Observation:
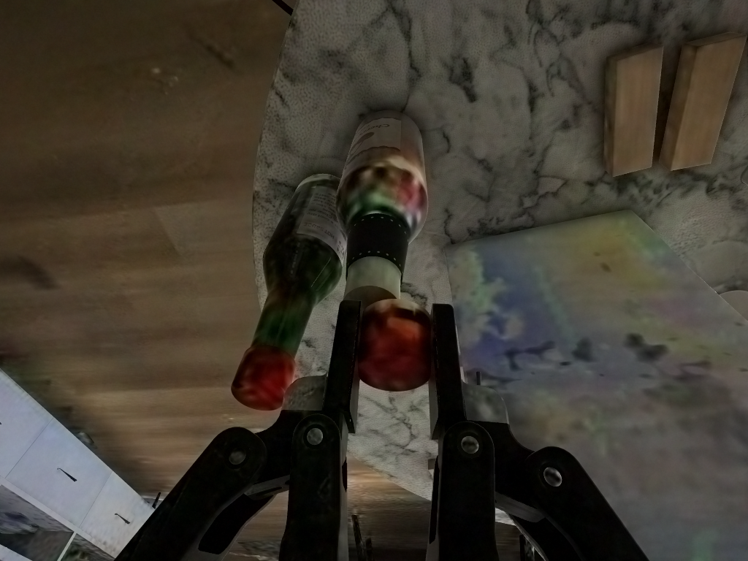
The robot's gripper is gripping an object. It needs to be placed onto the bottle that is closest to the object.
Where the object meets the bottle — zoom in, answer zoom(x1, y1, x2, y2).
zoom(270, 230, 480, 440)
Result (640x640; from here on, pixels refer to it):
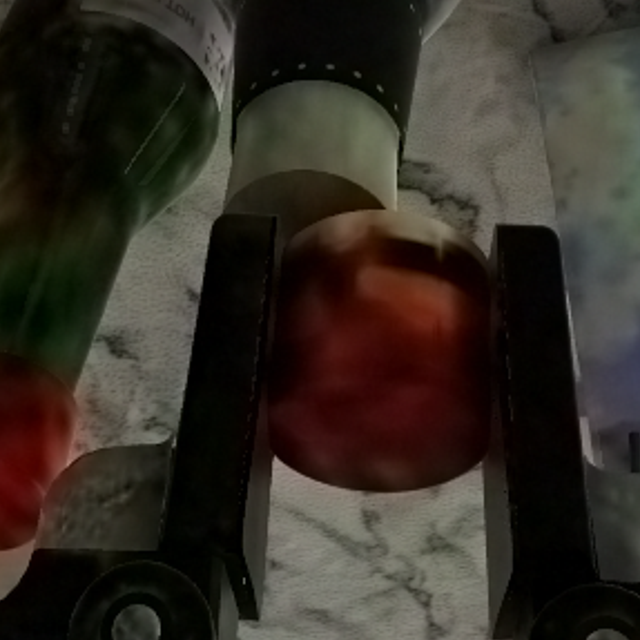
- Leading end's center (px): (383, 282)
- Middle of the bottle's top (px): (307, 238)
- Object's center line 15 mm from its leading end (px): (378, 394)
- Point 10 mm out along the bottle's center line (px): (300, 298)
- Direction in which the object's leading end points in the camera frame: [0.08, -0.70, 0.71]
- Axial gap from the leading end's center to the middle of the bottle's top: 7.9 mm
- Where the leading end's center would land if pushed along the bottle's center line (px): (384, 236)
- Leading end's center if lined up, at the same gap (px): (302, 285)

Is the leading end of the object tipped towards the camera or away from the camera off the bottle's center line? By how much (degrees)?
Towards, 6.1°

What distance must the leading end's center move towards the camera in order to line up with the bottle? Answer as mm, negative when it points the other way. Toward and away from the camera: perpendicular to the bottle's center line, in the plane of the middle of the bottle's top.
-1.3

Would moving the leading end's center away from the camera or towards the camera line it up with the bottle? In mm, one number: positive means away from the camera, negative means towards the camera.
1.3
